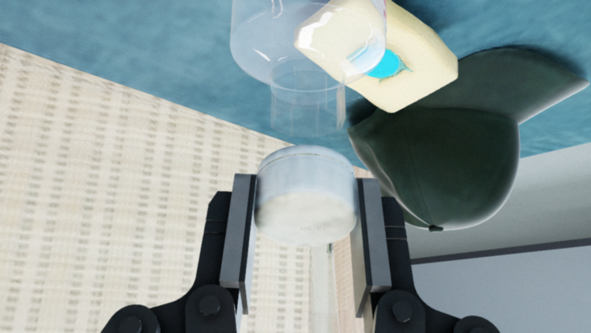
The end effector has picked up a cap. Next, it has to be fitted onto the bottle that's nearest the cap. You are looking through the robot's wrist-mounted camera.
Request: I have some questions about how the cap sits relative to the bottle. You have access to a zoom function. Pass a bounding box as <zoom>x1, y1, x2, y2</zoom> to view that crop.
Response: <zoom>200, 40, 420, 260</zoom>
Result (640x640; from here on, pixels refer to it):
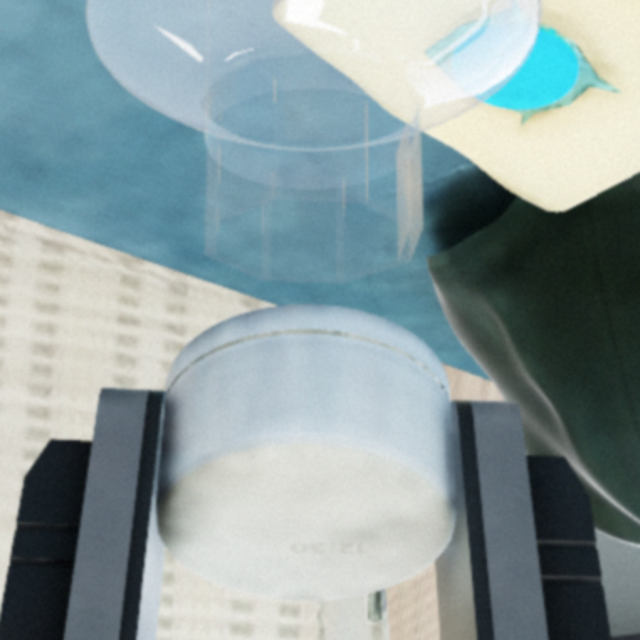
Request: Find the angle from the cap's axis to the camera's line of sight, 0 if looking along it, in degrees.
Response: 52.9
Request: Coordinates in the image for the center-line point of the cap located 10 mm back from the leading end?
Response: (306, 469)
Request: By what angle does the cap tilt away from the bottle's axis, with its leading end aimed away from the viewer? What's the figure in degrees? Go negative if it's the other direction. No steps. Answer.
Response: 19.5
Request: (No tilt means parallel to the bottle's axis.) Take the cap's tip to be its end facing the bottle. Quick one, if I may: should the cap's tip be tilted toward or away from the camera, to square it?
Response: Toward
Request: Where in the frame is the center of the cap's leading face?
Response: (306, 395)
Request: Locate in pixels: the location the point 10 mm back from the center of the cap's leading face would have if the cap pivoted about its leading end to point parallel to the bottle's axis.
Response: (306, 482)
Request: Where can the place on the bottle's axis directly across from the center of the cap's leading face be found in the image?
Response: (310, 396)
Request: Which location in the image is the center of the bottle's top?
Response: (310, 241)
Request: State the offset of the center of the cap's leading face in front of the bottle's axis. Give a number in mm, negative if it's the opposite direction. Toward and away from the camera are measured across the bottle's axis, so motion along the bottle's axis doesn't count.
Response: 0.7
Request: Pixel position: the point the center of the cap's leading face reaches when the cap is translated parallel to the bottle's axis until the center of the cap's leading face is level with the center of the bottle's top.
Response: (307, 239)
